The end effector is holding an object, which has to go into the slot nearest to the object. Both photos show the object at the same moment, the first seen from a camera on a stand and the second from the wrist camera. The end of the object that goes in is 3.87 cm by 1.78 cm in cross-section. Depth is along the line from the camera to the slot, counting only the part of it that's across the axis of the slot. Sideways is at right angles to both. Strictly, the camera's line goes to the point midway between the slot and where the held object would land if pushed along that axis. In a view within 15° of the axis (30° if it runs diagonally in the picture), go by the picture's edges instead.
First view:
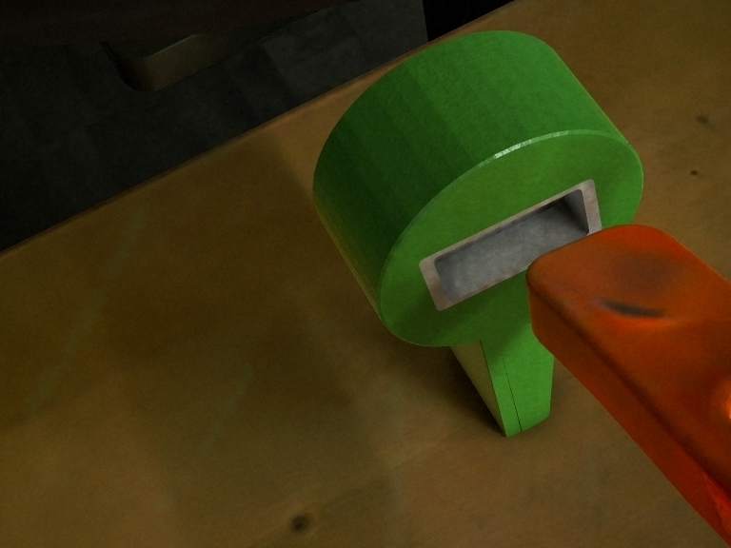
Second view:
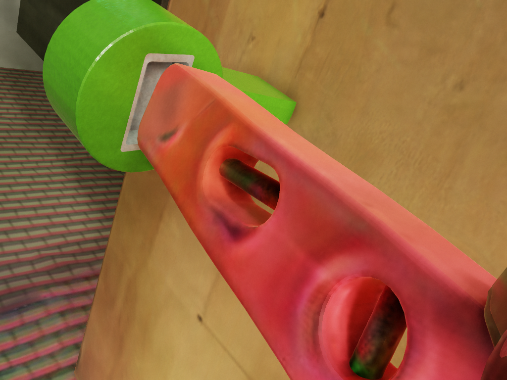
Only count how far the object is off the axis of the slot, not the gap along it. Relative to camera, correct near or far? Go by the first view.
Far

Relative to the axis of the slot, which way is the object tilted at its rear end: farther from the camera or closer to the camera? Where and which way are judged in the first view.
Closer

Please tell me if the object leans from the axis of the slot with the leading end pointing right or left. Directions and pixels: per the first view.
Left

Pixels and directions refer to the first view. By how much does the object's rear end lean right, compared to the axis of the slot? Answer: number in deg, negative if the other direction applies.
8

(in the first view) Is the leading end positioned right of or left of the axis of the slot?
Right

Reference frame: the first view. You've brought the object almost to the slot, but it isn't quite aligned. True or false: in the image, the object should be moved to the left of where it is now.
True

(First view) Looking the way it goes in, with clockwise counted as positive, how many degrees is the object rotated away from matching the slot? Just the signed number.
+10
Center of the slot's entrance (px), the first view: [513, 246]
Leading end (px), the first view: [578, 265]
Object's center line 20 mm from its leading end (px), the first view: [629, 313]
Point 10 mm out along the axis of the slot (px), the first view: [534, 276]
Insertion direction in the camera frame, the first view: [-0.43, -0.71, 0.55]
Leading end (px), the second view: [169, 102]
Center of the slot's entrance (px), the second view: [157, 104]
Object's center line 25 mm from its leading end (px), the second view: [192, 127]
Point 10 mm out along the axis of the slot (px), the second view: [168, 114]
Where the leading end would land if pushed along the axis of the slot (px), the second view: [149, 85]
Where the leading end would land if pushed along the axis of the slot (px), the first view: [543, 216]

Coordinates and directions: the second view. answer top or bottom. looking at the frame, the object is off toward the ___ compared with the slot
top

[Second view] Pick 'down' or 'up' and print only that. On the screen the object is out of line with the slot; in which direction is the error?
up
